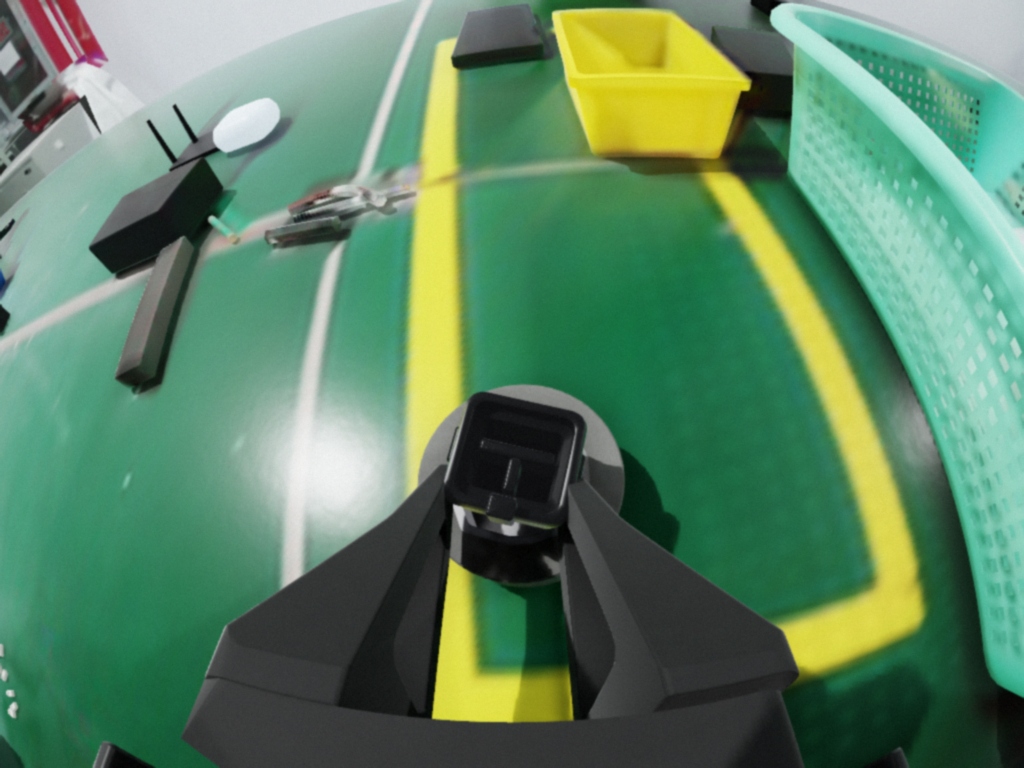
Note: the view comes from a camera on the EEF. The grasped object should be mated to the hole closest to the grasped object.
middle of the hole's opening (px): [518, 477]
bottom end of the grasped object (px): [516, 475]
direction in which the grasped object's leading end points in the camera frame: [0.02, 0.39, 0.92]
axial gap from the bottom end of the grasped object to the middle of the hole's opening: 0.004 m
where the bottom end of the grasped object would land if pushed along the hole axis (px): [518, 479]
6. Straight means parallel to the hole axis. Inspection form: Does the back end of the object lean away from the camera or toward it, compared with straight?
The back end leans 7° toward the camera.
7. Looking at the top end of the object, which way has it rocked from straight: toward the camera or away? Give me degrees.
Toward the camera, 7°
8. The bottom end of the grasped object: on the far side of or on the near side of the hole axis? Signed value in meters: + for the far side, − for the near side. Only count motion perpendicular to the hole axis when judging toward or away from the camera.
-0.001
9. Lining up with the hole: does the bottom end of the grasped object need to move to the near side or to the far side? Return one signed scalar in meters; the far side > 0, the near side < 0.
0.001
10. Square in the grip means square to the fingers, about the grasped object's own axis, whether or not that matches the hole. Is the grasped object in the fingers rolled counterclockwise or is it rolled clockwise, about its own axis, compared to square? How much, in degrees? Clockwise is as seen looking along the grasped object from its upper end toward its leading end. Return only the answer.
clockwise, 13°
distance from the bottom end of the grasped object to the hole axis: 0.001 m
